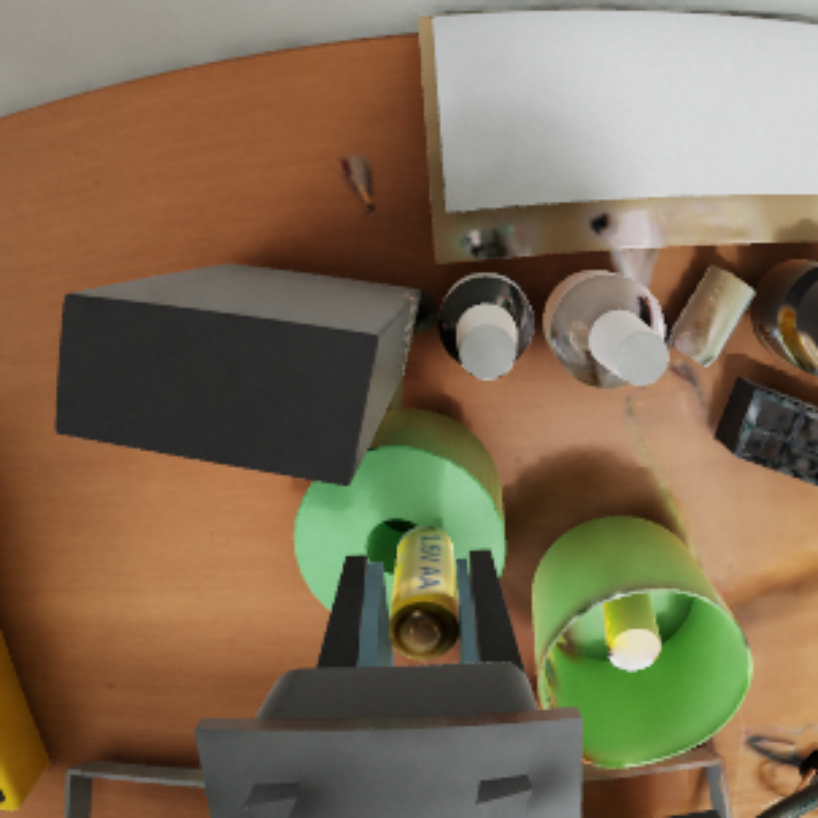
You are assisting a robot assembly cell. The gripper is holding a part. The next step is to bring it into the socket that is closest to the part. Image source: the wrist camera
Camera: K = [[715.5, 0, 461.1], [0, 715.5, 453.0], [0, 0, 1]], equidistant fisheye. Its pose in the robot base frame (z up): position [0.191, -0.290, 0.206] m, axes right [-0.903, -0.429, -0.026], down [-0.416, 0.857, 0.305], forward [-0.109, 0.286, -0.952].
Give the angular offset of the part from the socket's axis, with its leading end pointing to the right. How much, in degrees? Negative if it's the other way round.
-3.0

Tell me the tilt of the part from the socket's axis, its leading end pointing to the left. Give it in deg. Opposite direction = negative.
+3.0

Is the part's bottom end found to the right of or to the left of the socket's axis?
right

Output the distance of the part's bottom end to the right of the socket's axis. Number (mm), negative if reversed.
+7

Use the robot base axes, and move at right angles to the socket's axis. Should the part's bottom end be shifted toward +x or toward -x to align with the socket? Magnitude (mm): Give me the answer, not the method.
6 mm +x

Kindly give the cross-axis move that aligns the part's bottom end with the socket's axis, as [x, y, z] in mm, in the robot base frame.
[6.2, 4.5, 0.0]

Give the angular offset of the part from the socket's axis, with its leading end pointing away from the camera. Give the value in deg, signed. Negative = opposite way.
+4.8

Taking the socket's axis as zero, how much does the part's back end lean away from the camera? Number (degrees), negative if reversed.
-4.8

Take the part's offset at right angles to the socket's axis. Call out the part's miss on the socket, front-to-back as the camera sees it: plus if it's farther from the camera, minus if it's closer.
-3 mm

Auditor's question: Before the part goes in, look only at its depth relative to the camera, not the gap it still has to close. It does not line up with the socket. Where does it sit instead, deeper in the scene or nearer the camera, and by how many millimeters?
Nearer the camera, 3 mm

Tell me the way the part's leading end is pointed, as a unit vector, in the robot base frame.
[0.03, 0.09, -1.00]
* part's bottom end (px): (425,550)
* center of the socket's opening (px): (397,549)
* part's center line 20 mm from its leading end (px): (425,582)
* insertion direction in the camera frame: [0.03, -0.30, 0.95]
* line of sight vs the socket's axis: 26.2 deg
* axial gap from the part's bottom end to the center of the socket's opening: 4 mm
